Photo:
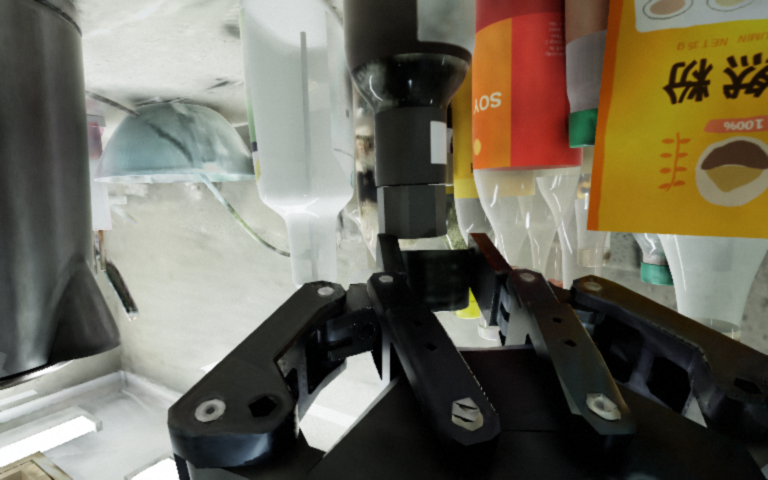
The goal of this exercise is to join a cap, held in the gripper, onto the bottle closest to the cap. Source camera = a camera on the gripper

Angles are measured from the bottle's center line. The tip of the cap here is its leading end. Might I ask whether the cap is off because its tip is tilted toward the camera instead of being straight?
No

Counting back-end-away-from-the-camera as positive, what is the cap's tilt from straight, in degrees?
-7 degrees

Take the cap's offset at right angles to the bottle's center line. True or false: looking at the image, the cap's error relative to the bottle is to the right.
True

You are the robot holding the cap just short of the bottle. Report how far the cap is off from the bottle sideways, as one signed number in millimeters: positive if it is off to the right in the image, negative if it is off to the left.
+6.7 mm
